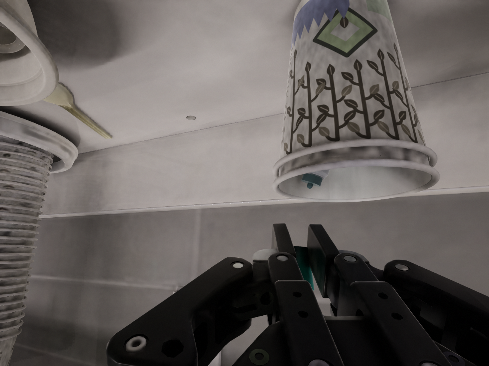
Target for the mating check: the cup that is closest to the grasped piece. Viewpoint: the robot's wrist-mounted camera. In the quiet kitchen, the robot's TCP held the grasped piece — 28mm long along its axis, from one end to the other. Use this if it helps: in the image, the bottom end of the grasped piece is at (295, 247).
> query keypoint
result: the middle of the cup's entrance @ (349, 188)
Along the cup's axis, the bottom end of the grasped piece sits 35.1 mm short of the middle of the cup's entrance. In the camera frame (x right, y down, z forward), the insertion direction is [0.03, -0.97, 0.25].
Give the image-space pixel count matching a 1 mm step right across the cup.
1.8

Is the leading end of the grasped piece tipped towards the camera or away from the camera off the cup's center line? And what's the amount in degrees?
Away, 5°

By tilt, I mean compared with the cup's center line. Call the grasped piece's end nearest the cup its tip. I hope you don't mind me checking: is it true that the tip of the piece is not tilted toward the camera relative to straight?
Yes

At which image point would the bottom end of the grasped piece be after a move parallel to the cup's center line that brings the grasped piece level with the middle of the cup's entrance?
(294, 188)

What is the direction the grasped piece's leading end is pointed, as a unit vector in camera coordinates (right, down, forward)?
[0.03, -0.94, 0.33]
